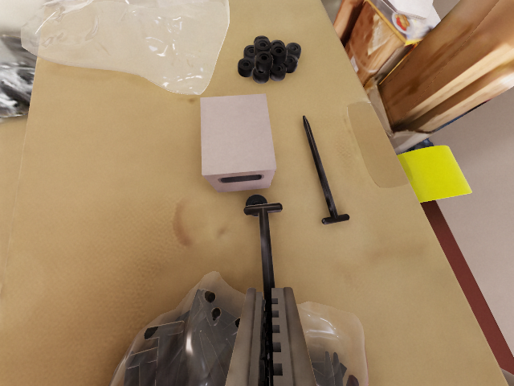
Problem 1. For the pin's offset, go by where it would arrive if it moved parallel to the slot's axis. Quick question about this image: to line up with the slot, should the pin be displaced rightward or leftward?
It should be displaced leftward.
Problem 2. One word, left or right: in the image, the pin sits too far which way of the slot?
right
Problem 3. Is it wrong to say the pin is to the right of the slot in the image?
No
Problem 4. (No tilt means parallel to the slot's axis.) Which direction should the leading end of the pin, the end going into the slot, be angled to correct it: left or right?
left
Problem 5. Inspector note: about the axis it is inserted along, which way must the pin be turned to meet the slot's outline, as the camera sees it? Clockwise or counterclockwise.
clockwise
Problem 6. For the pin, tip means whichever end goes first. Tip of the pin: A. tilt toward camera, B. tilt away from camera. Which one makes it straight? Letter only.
A
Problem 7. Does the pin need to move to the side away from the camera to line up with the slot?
Yes
